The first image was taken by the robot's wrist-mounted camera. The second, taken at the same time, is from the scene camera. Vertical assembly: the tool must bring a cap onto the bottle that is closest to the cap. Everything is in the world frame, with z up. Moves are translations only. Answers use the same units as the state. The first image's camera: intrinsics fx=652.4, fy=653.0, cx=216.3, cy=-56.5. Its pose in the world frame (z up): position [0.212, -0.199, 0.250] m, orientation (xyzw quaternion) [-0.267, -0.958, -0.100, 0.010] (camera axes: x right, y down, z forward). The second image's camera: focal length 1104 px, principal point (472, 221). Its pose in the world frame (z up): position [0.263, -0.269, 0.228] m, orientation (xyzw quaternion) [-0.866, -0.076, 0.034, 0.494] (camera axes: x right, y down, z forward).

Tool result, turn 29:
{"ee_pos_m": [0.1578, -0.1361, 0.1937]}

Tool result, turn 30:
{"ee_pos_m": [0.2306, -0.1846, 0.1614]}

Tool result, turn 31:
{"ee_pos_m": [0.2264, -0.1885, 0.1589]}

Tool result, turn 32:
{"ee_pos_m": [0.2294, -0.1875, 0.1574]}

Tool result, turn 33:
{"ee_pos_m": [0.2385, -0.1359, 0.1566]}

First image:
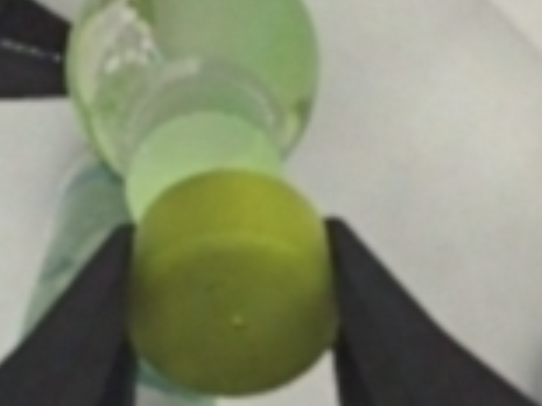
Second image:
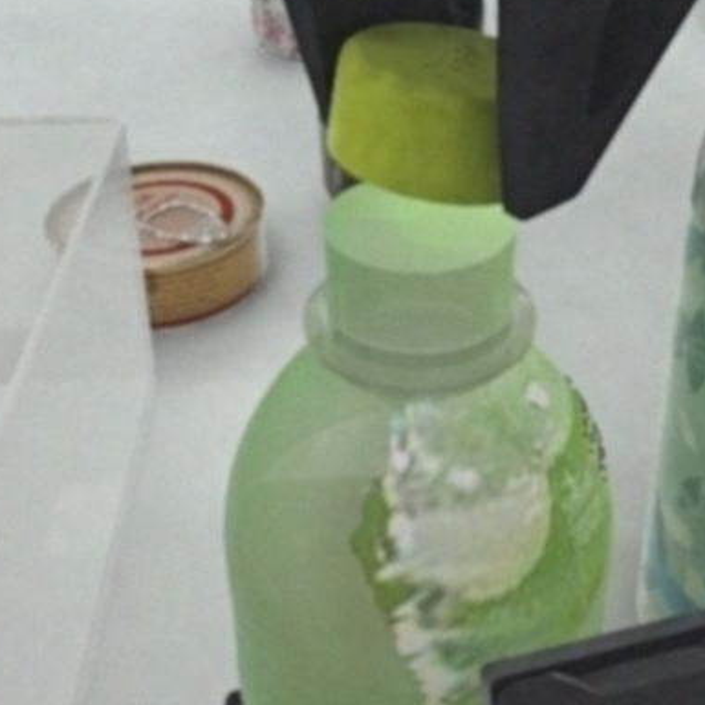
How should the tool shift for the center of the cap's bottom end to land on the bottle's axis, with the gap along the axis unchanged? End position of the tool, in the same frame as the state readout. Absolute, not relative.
[0.2376, -0.1442, 0.1566]
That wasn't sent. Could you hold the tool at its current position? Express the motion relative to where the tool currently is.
[0.0000, 0.0000, 0.0000]
